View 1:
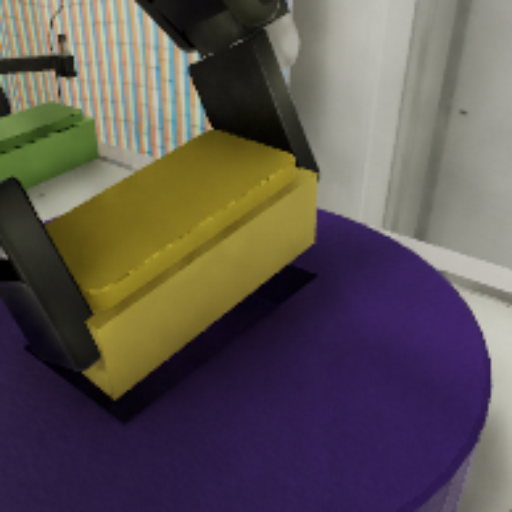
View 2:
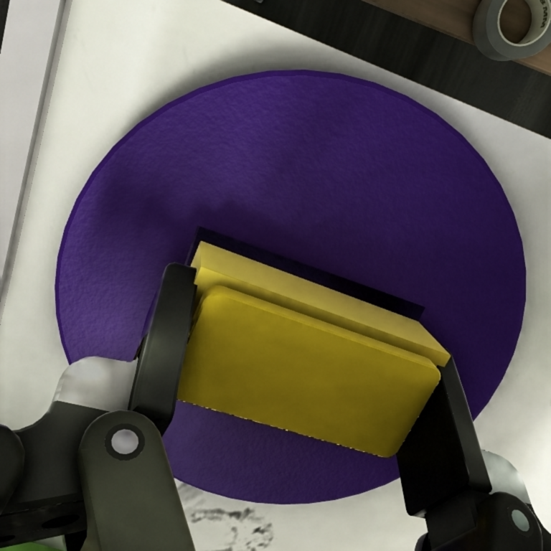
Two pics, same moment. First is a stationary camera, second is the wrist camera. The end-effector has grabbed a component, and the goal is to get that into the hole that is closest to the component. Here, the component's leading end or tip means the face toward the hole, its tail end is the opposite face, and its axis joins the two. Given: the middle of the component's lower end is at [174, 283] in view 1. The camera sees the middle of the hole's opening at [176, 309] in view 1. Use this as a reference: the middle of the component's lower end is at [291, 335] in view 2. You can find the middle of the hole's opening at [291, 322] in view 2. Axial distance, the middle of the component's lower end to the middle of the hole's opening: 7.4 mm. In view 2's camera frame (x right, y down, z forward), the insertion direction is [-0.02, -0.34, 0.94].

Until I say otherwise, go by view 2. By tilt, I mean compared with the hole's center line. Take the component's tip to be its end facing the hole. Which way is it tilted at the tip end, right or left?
left

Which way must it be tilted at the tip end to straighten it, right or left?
right

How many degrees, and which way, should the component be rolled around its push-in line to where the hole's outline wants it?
3° counterclockwise.

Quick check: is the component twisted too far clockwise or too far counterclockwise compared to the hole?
clockwise

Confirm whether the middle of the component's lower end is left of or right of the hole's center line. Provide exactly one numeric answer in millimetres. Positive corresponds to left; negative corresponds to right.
0.4

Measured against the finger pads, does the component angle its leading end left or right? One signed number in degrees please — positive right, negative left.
1

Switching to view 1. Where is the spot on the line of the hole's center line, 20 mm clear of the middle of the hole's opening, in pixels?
[172, 237]

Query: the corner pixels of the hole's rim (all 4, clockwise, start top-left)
[22, 347], [211, 233], [318, 275], [124, 424]

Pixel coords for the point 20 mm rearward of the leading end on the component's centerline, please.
[164, 212]

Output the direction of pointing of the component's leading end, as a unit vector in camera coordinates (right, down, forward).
[0.16, 0.78, 0.61]

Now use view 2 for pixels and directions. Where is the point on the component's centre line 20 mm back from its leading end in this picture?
[306, 374]

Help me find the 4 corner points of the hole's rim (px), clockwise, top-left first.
[197, 225], [425, 307], [373, 406], [159, 337]

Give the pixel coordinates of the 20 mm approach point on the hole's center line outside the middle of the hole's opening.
[295, 357]

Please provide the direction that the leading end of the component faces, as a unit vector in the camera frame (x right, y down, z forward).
[-0.14, -0.34, 0.93]

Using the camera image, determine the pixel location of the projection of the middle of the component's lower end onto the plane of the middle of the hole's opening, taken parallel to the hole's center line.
[290, 323]

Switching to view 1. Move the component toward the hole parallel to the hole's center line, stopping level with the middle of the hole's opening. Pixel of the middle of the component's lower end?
[176, 308]
